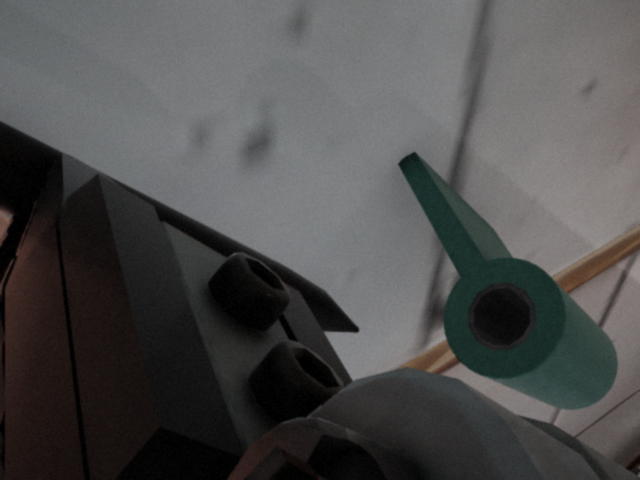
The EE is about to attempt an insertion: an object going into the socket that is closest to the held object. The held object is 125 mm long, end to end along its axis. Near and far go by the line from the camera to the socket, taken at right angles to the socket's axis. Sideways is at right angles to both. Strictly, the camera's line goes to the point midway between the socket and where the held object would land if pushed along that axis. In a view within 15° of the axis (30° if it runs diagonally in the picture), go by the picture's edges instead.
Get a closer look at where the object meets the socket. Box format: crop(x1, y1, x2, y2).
crop(280, 120, 630, 470)
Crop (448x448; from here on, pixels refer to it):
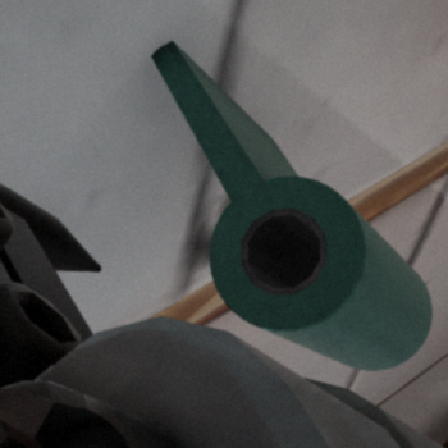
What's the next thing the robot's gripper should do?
Swing the object's rear end 8° nearer to the camera, pivoting on its leading end. Move the object 15.3 mm toward the top of the picture and 11.8 mm nearer to the camera. Then guide it straight in.
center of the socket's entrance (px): (283, 251)
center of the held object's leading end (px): (98, 268)
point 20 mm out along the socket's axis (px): (241, 222)
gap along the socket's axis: 29.4 mm
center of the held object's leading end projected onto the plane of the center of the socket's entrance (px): (179, 302)
